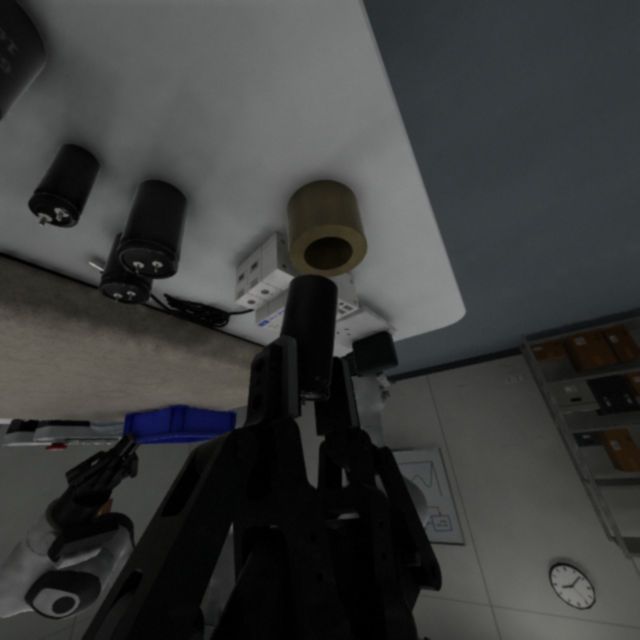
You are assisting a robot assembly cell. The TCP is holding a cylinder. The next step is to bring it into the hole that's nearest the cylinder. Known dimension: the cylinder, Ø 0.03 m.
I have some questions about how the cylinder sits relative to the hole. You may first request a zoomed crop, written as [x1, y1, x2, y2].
[210, 220, 440, 450]
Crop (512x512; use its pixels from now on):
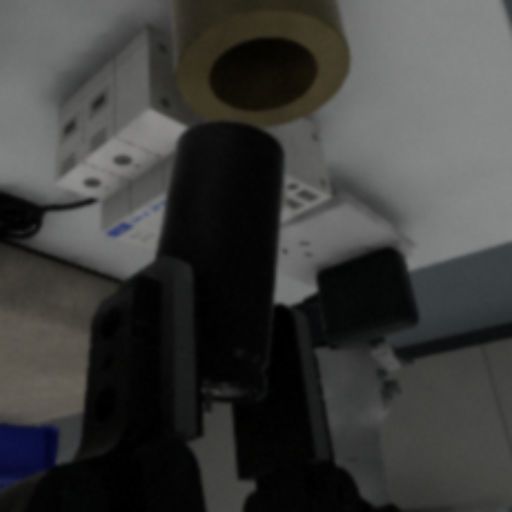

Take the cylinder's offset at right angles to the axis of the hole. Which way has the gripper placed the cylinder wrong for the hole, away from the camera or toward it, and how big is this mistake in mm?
Toward the camera, 8 mm.

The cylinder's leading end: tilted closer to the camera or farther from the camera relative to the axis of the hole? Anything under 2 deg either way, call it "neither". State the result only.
neither

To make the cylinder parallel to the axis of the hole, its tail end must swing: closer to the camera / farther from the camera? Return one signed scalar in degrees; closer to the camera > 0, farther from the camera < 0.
1

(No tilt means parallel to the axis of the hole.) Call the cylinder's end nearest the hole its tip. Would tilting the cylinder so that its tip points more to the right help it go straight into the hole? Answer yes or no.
no

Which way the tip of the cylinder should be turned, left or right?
It should be turned to the left.
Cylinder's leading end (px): (231, 150)
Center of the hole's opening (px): (263, 77)
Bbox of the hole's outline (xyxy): [208, 37, 317, 111]
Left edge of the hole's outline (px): (209, 84)
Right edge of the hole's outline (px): (317, 70)
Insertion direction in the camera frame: [-0.10, -0.89, 0.44]

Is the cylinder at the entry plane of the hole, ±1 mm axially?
No
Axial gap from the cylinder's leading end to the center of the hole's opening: 30 mm
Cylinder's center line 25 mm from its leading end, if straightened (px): (239, 233)
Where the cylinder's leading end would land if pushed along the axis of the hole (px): (222, 64)
